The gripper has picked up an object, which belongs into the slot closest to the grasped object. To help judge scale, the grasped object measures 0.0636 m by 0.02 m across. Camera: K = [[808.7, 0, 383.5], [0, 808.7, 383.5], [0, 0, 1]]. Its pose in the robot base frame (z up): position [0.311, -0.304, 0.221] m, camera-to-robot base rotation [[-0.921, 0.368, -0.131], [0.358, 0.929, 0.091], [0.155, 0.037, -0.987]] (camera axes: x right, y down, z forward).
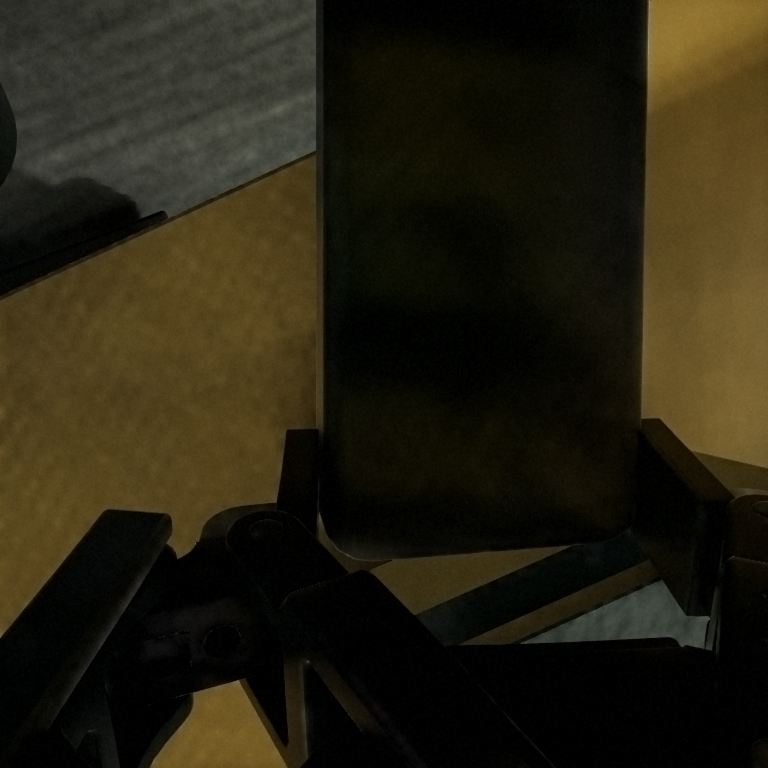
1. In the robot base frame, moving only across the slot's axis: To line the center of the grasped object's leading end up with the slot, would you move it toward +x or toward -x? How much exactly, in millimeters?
9.8 mm -x

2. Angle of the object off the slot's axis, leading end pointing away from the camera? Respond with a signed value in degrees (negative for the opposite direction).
2

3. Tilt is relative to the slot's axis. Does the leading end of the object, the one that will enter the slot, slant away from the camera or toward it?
away

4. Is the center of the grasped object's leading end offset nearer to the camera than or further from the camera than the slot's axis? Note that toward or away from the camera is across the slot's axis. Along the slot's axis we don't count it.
Nearer

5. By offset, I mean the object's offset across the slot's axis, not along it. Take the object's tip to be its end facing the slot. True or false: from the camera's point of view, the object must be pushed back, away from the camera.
True

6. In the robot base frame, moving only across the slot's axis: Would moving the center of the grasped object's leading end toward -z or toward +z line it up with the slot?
-z

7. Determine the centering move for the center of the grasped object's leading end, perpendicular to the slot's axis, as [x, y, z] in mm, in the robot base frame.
[-9.8, 0.0, -3.7]

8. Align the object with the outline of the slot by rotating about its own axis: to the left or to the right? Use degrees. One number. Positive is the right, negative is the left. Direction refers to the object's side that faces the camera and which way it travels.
1

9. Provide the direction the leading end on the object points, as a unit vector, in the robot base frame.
[0.33, 0.94, -0.11]
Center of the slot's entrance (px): [535, 584]
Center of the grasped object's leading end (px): [473, 541]
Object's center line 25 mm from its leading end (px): [474, 421]
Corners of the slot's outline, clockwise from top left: [381, 629], [648, 512], [703, 535], [399, 670]
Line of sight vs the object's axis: 71°
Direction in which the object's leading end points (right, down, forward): [0.01, 0.99, 0.15]
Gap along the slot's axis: 15.3 mm
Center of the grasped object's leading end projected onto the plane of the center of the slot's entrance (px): [499, 608]
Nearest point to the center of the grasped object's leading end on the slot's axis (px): [510, 518]
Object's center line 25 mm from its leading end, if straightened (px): [430, 428]
